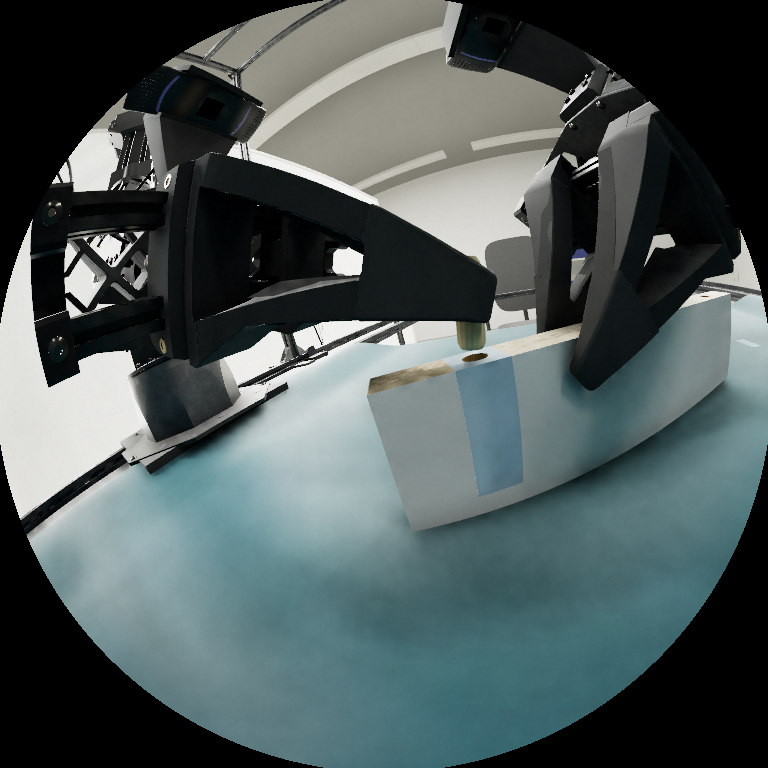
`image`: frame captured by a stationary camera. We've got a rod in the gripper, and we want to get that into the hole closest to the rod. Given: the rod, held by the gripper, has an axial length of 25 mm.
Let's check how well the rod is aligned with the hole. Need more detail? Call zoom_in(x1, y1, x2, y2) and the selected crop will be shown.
zoom_in(440, 300, 540, 400)
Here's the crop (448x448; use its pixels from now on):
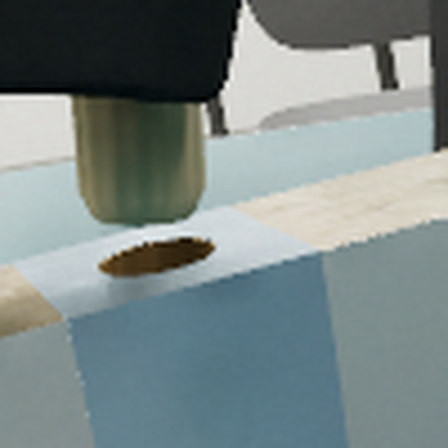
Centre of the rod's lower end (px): (143, 214)
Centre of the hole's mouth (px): (157, 257)
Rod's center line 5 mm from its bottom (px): (139, 134)
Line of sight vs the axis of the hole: 75 degrees
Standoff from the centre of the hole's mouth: 4 mm
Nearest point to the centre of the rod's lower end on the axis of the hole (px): (146, 200)
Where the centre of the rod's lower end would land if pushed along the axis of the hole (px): (153, 273)

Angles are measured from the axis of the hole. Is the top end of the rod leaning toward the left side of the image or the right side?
Right side

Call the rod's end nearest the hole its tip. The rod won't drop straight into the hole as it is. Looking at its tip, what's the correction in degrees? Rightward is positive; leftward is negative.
+8°

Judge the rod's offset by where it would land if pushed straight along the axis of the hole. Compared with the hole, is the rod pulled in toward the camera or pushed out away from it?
Pulled in

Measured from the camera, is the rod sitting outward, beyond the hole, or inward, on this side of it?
Inward
